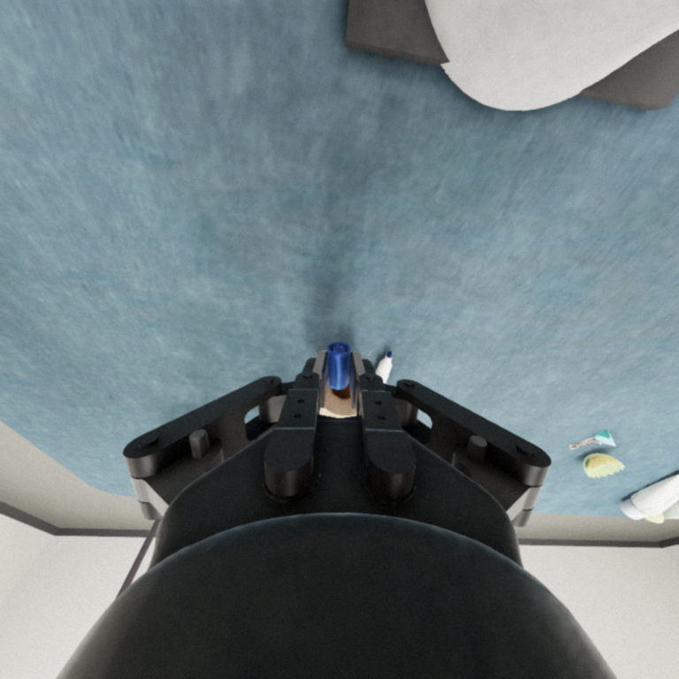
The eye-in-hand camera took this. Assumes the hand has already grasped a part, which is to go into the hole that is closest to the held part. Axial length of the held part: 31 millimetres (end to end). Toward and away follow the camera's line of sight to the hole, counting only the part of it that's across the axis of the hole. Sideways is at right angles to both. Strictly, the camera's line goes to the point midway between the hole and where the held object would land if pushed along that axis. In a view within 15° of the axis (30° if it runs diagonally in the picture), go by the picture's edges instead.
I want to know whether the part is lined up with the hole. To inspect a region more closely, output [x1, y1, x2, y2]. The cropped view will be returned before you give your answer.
[290, 310, 390, 410]
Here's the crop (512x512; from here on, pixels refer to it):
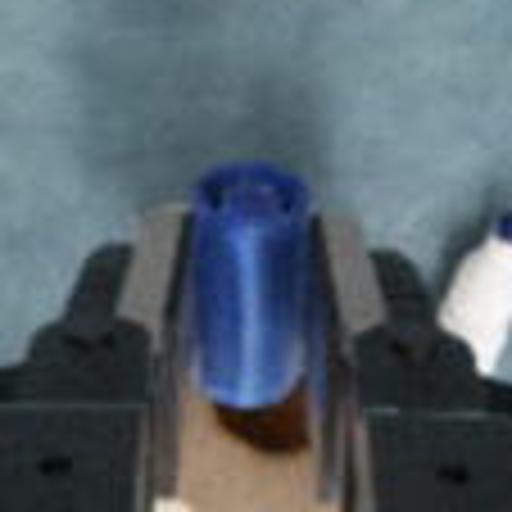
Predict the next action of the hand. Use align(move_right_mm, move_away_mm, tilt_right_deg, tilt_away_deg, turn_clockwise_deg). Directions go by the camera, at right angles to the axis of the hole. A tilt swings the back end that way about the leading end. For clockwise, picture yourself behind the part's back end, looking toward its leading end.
align(5.0, 1.9, 15, -22, 0)
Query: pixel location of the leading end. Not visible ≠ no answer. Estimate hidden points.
[245, 372]
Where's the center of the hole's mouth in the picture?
[276, 387]
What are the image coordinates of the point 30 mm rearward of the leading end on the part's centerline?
[250, 198]
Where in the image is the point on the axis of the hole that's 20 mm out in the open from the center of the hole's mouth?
[301, 329]
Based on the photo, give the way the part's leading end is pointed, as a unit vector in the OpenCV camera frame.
[-0.02, 0.87, 0.50]
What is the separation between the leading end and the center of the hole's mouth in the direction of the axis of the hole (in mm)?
4.7 mm
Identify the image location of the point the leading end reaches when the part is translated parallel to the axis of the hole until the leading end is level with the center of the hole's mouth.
[241, 385]
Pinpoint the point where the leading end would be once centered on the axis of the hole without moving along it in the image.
[282, 374]
